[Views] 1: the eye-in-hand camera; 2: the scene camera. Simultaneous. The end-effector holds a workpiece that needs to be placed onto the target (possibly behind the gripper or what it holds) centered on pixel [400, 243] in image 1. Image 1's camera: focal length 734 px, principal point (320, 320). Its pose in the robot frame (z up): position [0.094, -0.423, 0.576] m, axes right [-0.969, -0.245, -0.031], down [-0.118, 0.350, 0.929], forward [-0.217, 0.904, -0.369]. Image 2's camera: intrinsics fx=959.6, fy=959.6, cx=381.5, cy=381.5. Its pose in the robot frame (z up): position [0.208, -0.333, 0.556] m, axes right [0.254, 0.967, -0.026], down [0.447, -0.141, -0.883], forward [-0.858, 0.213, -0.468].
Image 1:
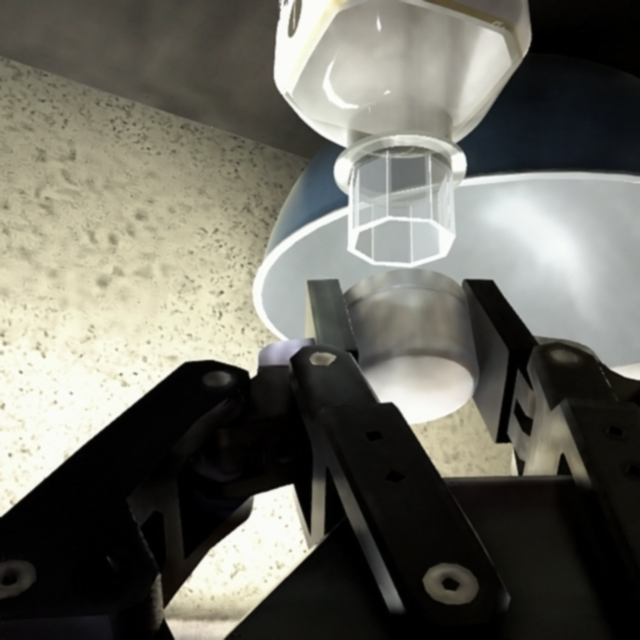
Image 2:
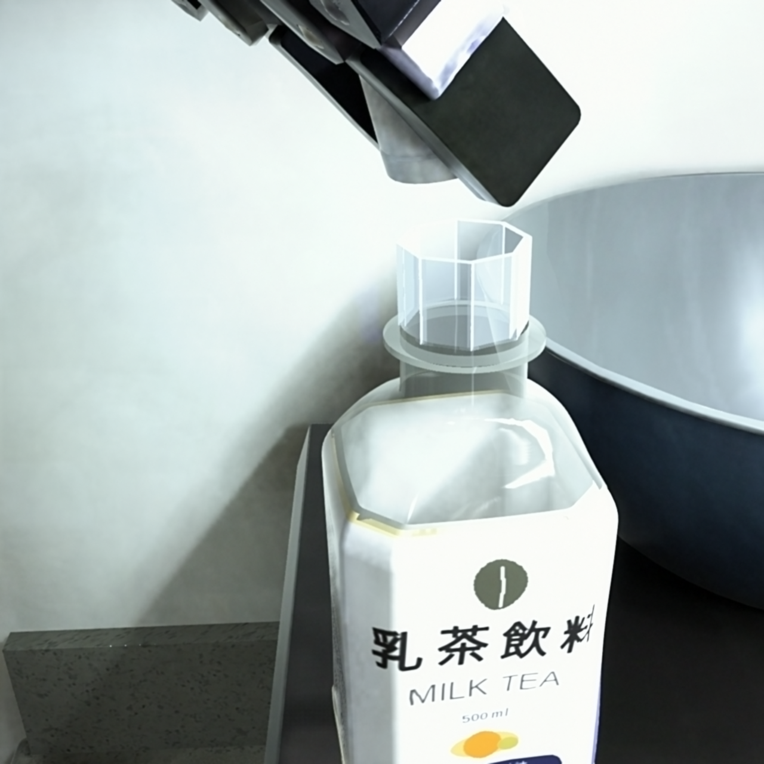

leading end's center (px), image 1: (399, 313)
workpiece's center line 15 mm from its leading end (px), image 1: (407, 365)
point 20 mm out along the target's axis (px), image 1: (401, 320)
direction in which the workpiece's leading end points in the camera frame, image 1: [-0.05, -0.78, 0.62]
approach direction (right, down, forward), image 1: [0.03, -0.93, 0.37]
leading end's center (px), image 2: (467, 146)
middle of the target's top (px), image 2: (464, 239)
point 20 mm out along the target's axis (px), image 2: (465, 136)
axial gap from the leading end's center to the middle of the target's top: 18.2 mm
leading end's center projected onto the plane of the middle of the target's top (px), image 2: (465, 239)
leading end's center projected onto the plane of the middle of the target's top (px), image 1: (398, 243)
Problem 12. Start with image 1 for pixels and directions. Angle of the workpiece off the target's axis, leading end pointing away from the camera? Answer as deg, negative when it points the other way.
16
